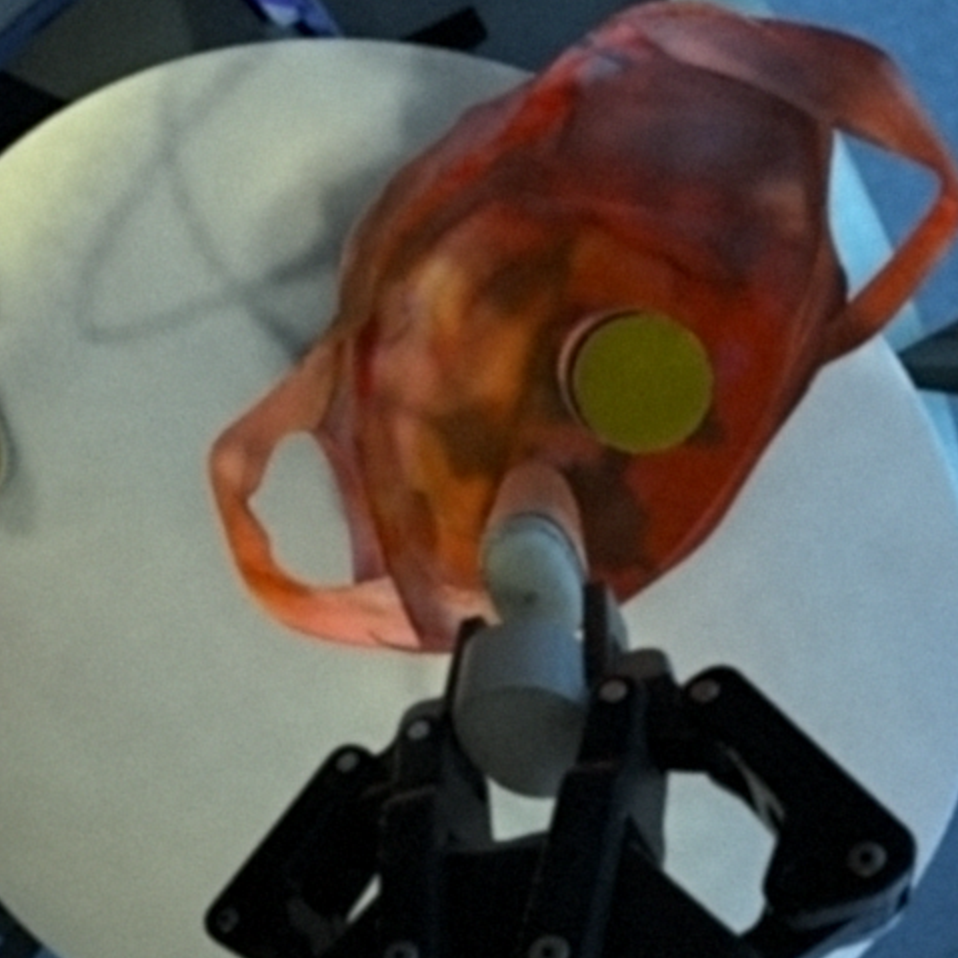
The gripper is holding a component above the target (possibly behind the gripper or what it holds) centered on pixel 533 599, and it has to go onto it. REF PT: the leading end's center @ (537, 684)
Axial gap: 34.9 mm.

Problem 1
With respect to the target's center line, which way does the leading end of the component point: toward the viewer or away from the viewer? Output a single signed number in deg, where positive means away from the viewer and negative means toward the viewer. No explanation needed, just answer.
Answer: -16
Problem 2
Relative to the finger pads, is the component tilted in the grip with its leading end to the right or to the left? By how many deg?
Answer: left, 2°
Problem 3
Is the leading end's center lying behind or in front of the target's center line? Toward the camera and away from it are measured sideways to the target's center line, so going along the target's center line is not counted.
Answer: behind
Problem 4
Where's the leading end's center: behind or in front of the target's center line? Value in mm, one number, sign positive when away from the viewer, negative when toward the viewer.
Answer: 8.3
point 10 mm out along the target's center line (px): (532, 613)
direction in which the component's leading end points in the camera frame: [0.02, -0.40, 0.92]
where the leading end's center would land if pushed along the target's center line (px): (540, 625)
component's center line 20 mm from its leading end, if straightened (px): (535, 728)
